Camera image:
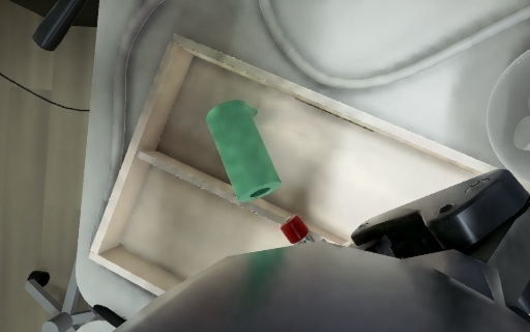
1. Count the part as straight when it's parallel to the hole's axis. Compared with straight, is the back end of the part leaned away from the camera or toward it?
Away from the camera

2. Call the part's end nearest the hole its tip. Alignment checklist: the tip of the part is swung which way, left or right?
left

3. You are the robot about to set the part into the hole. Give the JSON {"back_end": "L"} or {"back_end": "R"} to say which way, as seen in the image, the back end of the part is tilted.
{"back_end": "R"}

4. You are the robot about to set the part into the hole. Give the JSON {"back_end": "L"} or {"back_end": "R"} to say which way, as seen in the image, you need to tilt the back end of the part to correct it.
{"back_end": "L"}

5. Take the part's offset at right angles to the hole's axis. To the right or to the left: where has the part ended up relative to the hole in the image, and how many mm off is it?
To the right, 8 mm

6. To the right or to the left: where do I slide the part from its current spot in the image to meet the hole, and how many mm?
To the left, 8 mm

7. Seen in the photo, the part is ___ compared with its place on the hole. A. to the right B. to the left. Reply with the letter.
A

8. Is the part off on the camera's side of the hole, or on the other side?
the camera's side
